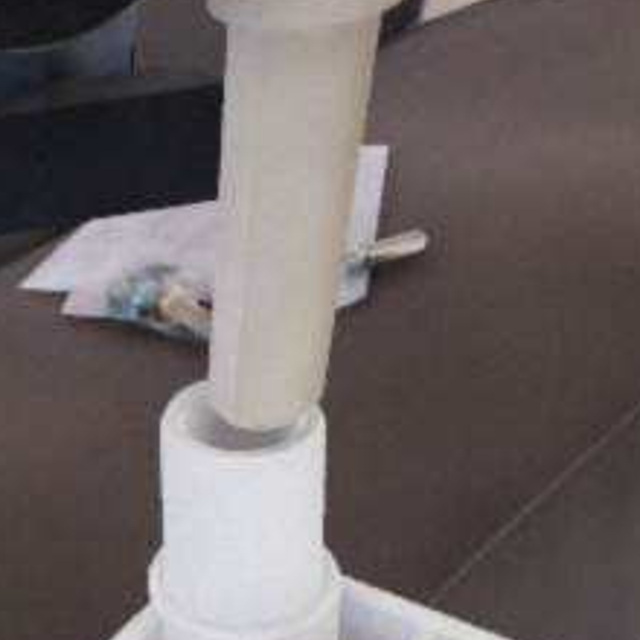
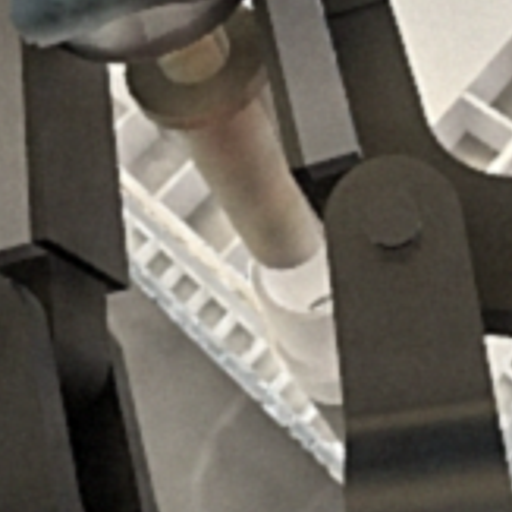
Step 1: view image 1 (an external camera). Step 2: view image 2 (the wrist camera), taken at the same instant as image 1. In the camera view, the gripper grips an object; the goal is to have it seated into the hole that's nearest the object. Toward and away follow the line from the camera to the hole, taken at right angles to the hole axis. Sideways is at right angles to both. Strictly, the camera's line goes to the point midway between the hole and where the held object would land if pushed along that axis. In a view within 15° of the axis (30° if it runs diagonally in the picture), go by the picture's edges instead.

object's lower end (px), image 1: (263, 406)
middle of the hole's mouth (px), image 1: (241, 413)
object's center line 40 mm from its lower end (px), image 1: (281, 80)
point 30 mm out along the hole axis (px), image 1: (239, 183)
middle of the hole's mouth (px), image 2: (305, 264)
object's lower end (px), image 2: (290, 239)
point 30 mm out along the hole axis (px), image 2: (270, 189)
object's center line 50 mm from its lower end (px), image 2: (211, 62)
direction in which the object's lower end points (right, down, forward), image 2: [0.17, 0.62, 0.77]
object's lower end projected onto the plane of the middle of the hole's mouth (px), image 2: (293, 246)
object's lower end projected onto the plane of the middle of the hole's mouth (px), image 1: (262, 426)
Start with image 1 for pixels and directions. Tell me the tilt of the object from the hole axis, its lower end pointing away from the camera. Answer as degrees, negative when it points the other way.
+4.3
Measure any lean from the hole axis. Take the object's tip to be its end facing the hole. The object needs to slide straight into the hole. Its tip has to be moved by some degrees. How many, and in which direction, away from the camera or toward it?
4.3 degrees, toward the camera.
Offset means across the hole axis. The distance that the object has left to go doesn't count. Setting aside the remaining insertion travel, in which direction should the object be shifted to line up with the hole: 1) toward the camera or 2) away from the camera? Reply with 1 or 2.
2
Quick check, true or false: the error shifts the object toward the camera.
True
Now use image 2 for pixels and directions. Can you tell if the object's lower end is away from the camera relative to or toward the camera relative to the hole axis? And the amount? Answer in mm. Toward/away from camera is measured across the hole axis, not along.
away, 3.8 mm
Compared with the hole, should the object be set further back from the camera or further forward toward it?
Further forward
